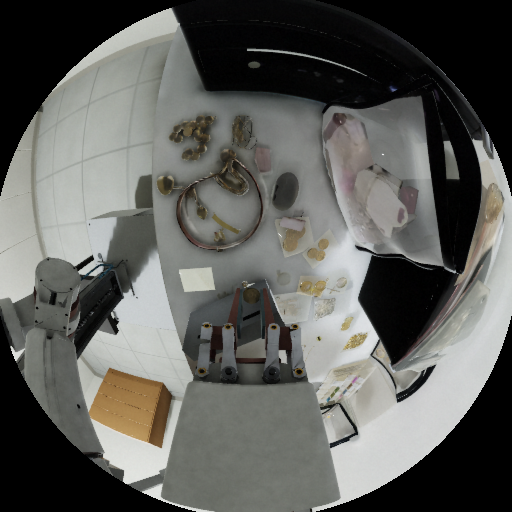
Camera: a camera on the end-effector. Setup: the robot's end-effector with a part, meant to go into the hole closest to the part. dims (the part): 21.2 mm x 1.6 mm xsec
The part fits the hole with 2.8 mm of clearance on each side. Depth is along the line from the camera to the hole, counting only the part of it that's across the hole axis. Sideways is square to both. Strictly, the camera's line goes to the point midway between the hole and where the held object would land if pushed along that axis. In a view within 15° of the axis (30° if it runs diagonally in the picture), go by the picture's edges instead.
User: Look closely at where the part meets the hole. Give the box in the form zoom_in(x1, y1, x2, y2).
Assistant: zoom_in(210, 260, 310, 360)
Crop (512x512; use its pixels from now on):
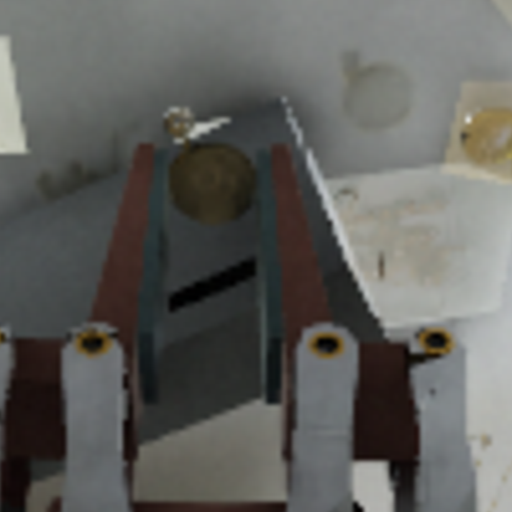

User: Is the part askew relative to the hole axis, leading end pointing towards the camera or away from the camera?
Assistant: Towards

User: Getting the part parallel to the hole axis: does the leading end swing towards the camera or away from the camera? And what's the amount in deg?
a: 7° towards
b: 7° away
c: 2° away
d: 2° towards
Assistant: b

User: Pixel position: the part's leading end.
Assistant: (232, 221)

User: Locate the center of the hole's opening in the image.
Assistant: (216, 283)

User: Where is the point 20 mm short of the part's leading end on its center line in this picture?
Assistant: (195, 152)

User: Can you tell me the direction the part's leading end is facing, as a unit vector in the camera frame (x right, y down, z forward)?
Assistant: [0.42, 0.87, 0.26]

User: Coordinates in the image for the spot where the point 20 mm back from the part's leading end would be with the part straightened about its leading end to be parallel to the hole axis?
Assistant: (194, 158)

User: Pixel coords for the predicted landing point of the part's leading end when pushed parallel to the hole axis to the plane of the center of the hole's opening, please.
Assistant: (253, 256)
